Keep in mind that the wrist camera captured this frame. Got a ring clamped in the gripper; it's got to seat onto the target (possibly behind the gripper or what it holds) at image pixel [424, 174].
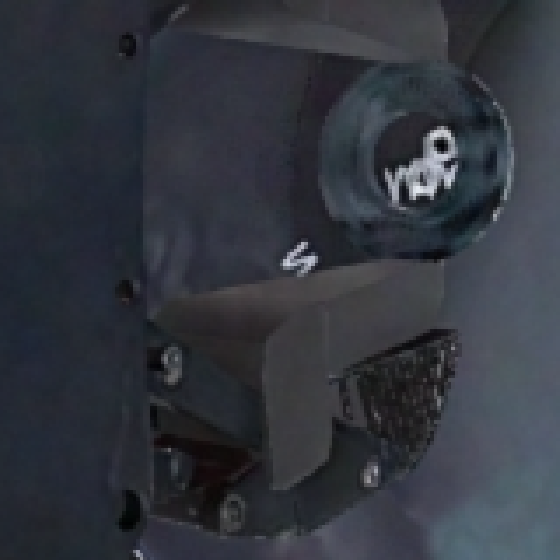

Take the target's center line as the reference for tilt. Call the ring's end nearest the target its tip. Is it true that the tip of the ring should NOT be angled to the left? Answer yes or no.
no
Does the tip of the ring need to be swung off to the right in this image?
No.
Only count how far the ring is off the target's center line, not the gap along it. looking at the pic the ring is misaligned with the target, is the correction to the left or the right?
to the right
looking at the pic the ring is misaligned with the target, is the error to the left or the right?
to the left
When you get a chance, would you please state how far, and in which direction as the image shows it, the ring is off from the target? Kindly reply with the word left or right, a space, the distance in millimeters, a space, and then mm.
left 5.3 mm
